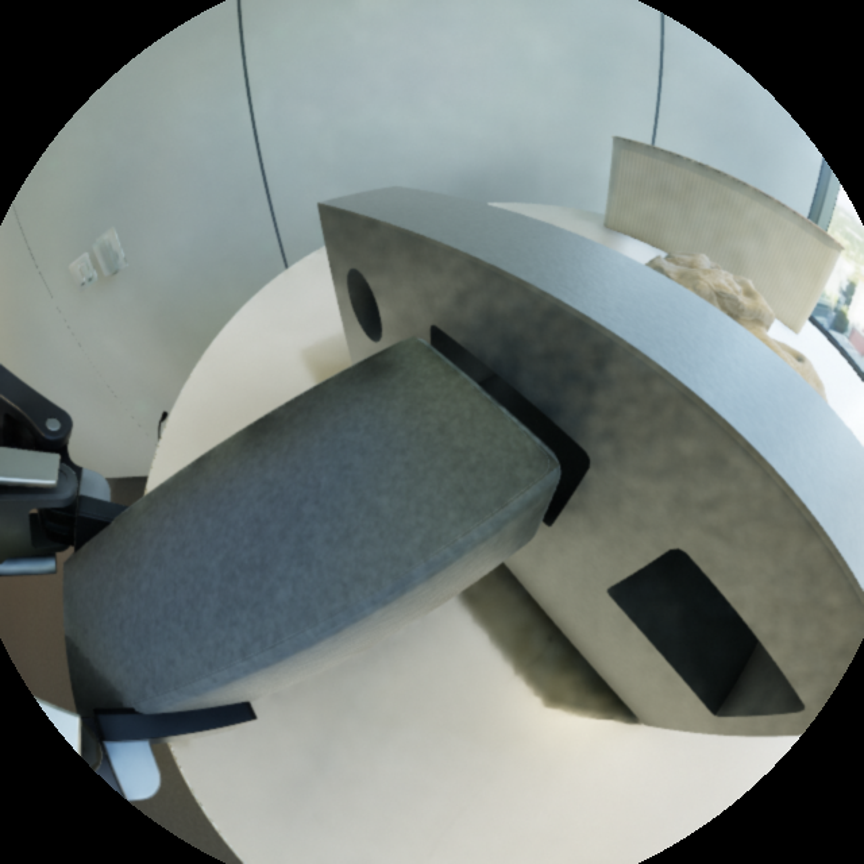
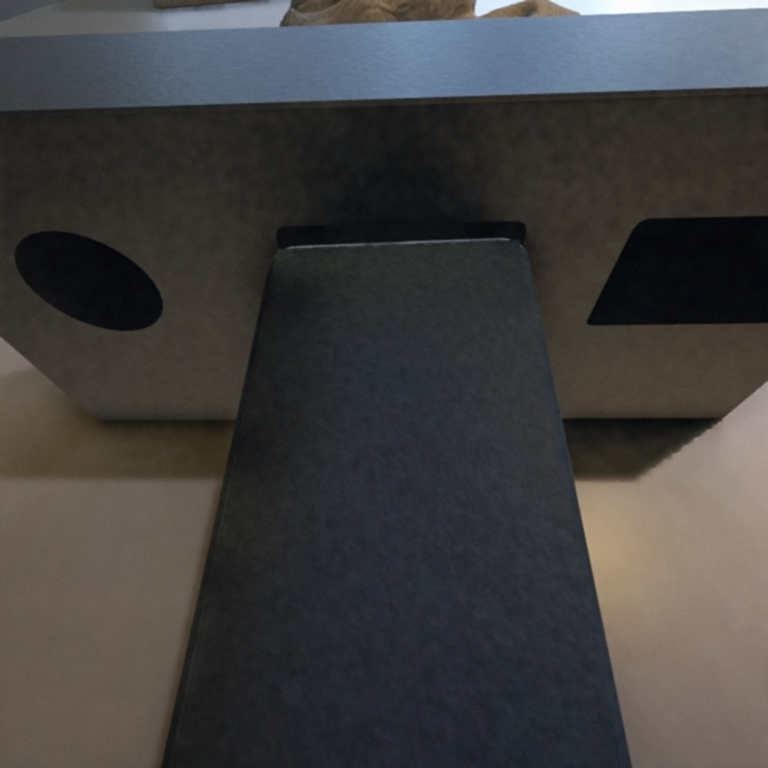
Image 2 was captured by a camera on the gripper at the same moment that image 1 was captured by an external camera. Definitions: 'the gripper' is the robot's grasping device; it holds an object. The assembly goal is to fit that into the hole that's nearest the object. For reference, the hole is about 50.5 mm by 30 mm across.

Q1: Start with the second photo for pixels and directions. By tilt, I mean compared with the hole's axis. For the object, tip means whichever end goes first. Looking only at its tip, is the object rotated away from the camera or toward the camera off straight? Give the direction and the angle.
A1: Toward the camera, 5°
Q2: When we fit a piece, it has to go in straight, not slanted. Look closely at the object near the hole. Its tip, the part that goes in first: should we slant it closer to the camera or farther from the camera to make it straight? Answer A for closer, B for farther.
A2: B
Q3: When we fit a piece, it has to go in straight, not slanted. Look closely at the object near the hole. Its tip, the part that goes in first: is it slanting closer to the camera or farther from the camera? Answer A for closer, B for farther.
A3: A
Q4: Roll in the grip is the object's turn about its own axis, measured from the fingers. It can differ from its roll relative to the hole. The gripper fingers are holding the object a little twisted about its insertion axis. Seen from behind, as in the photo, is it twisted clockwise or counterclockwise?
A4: Counterclockwise
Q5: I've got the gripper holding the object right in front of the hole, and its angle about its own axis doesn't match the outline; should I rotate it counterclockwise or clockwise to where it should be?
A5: Rotate it 2° clockwise.
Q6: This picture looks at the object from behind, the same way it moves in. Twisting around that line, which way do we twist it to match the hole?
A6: Clockwise.
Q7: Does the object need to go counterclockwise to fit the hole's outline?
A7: No
